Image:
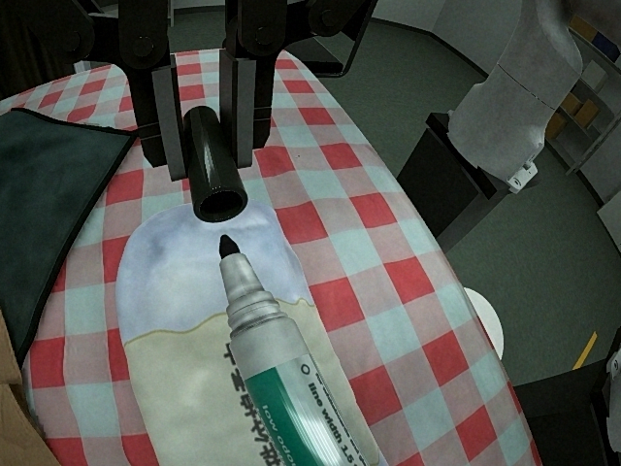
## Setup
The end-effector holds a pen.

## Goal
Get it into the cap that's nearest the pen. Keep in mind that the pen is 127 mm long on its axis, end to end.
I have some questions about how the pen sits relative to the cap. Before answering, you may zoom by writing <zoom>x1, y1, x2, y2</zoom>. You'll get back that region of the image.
<zoom>90, 170, 320, 400</zoom>
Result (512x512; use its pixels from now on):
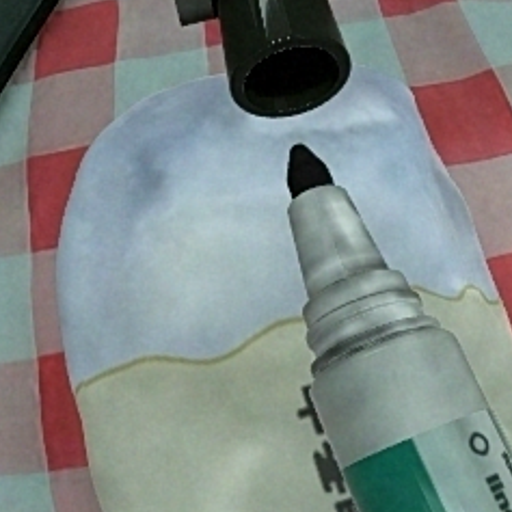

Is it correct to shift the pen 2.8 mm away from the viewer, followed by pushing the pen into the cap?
Not yet. Swing the pen's rear end 3 deg to the left, pivoting on its leading end. Then make that move, and push it straight in.
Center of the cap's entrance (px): [291, 80]
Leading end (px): [297, 147]
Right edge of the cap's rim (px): [339, 67]
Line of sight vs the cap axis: 53 deg
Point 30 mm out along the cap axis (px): [359, 296]
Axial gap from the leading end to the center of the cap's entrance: 11.5 mm
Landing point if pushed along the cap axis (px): [276, 71]
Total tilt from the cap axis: 3 deg
